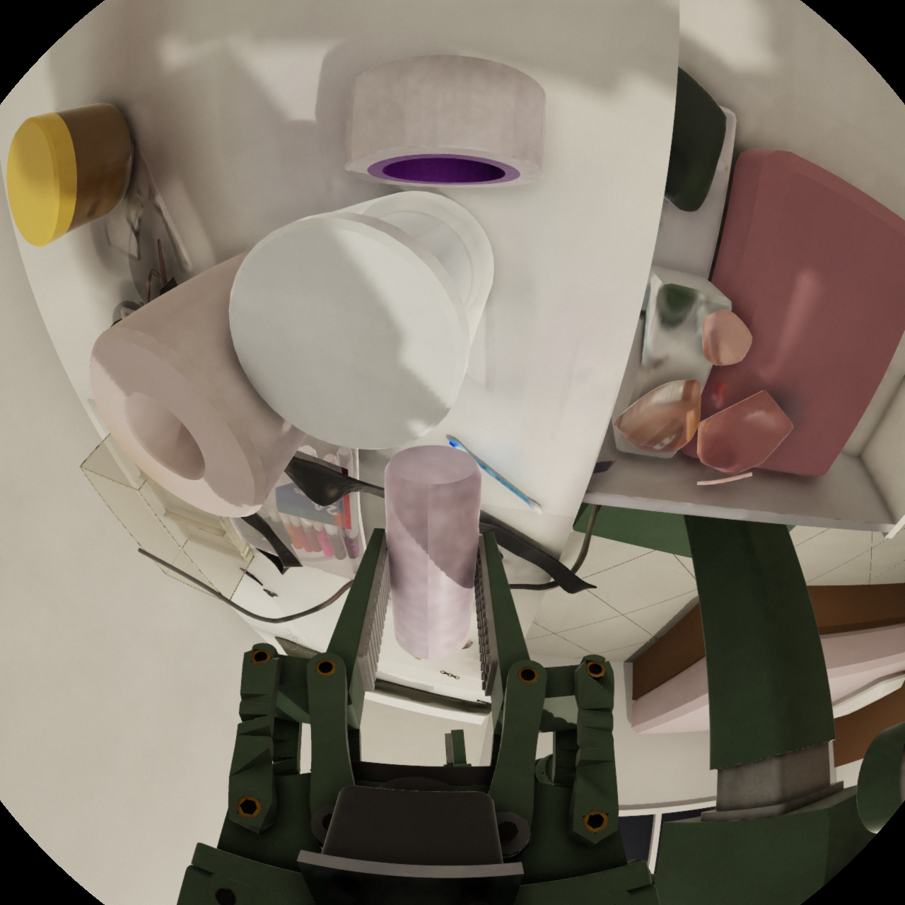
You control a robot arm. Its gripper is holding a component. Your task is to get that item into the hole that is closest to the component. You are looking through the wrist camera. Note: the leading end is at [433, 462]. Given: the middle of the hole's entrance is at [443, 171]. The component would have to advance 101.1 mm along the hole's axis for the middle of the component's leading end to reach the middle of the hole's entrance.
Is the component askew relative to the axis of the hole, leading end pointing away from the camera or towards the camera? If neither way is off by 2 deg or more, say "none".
away
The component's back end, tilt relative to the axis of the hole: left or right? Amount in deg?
0 deg
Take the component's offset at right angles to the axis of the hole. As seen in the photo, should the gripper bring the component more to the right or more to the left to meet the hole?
It should bring it more to the right.
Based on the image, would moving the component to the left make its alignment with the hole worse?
Yes
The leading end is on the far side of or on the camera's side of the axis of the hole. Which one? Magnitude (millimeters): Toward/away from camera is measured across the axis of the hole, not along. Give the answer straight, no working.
4.1 mm to the camera's side
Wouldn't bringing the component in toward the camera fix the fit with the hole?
No
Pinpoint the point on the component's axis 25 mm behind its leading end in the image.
[432, 518]
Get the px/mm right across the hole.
3.2
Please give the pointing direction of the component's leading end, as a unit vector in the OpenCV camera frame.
[0.04, -0.91, -0.42]
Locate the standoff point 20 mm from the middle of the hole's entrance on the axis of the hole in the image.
[441, 231]
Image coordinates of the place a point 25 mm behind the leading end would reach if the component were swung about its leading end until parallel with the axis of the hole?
[432, 516]
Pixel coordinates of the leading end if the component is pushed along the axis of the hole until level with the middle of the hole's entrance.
[441, 169]
